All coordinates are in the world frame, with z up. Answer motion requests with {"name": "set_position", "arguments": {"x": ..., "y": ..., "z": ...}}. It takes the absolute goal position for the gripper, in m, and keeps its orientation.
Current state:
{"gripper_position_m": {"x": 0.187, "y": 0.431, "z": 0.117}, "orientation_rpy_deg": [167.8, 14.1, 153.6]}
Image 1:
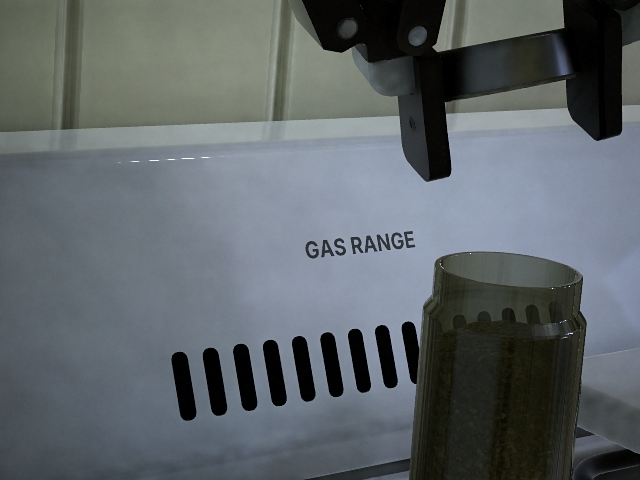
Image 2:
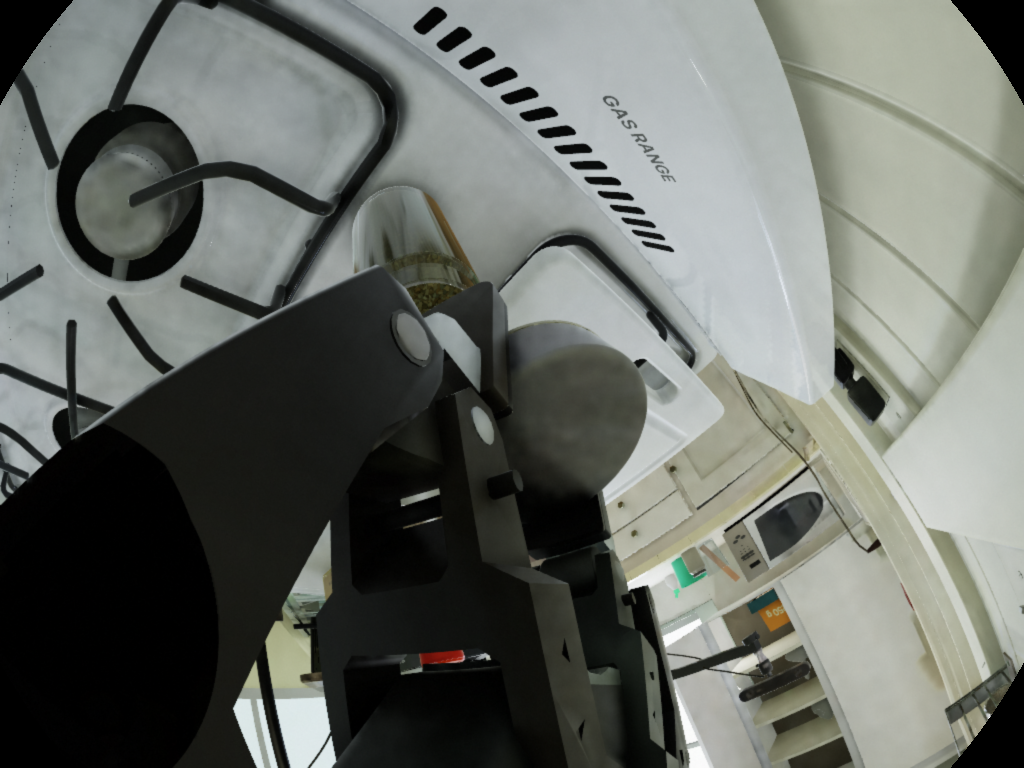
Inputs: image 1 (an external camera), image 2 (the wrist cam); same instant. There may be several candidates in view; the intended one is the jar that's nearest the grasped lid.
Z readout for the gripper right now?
0.117
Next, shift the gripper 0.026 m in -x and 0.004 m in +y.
{"name": "set_position", "arguments": {"x": 0.161, "y": 0.435, "z": 0.117}}
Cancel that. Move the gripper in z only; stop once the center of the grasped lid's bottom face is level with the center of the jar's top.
{"name": "set_position", "arguments": {"x": 0.187, "y": 0.431, "z": 0.071}}
